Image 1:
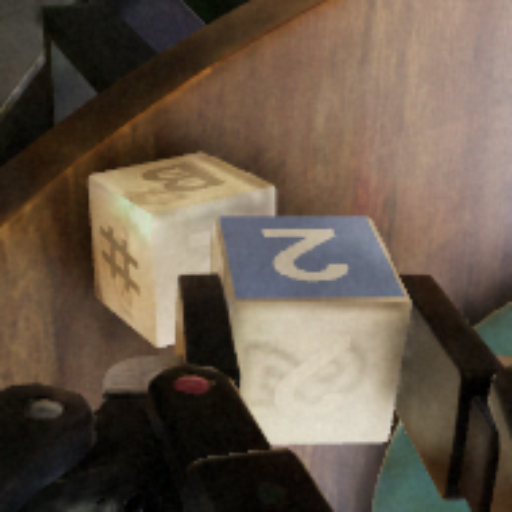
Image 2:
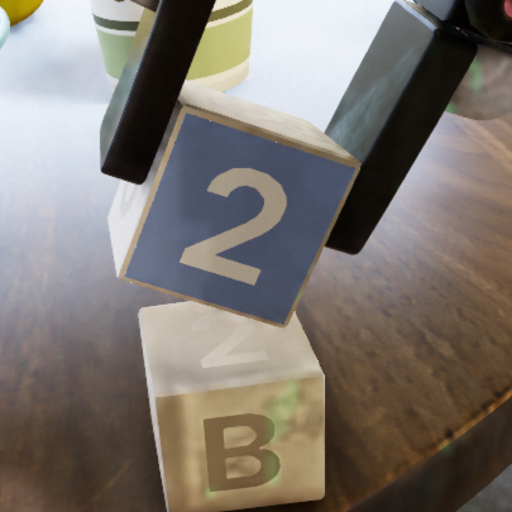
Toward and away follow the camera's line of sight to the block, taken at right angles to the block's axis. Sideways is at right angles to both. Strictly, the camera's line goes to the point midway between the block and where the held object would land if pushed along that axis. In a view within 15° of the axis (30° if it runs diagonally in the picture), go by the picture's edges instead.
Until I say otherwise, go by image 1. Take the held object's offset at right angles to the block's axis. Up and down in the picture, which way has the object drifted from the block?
Up
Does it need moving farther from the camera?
No.
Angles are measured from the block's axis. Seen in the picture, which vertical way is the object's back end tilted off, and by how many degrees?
Down, 22°
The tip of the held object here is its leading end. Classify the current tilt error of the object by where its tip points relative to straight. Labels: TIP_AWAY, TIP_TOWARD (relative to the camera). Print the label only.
TIP_AWAY
